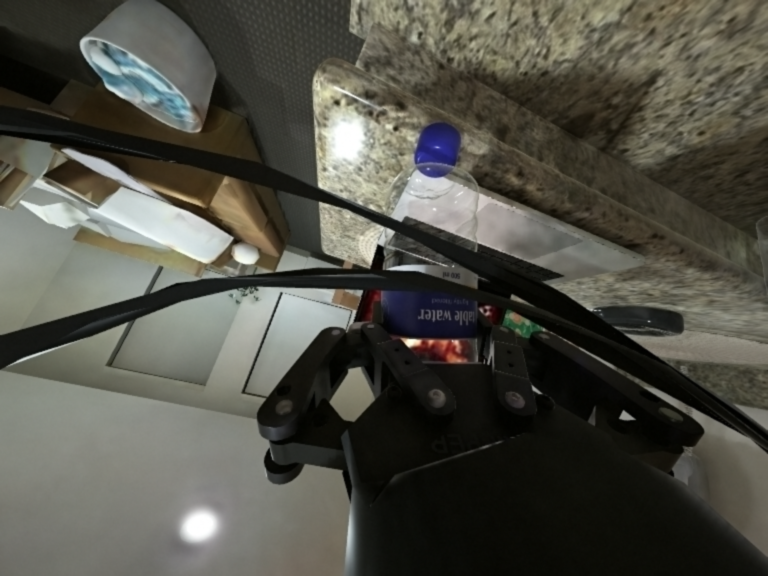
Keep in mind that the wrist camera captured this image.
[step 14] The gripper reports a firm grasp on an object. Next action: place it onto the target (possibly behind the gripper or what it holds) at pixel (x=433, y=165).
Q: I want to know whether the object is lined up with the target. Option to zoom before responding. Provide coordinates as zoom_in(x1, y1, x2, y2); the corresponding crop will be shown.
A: zoom_in(320, 110, 500, 290)
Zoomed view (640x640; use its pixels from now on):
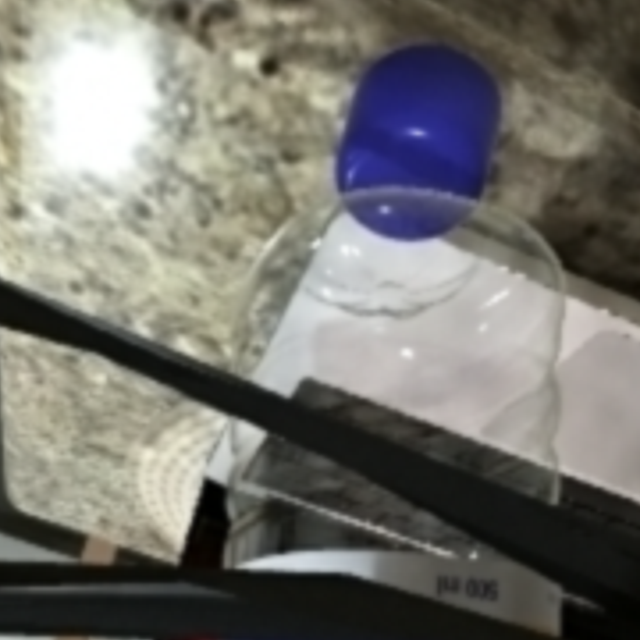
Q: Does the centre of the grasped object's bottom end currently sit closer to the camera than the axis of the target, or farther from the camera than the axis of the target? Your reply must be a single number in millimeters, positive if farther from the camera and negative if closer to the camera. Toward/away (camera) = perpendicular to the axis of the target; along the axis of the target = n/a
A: 5.4
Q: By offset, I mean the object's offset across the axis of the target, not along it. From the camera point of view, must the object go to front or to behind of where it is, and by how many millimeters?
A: To front, 5.4 mm
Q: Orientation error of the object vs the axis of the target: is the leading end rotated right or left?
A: left
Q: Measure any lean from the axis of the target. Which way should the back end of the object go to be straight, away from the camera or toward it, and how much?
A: Toward the camera, 9.6 degrees.
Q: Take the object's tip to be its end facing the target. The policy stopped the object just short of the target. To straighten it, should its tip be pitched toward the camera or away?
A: Its tip should be pitched away from the camera.
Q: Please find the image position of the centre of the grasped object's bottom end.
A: (389, 263)
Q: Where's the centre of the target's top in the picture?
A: (404, 195)
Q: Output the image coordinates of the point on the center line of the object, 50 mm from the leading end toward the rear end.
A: (382, 501)
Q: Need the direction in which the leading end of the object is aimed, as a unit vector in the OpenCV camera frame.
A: [0.04, -1.00, 0.08]
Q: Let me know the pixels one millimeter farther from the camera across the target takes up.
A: 4.0
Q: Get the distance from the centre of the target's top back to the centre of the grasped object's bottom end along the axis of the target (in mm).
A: 11.8 mm
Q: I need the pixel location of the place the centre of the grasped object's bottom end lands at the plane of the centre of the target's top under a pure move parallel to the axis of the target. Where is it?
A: (401, 216)
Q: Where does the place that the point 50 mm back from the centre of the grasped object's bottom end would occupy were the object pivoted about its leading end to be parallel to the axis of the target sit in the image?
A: (332, 480)
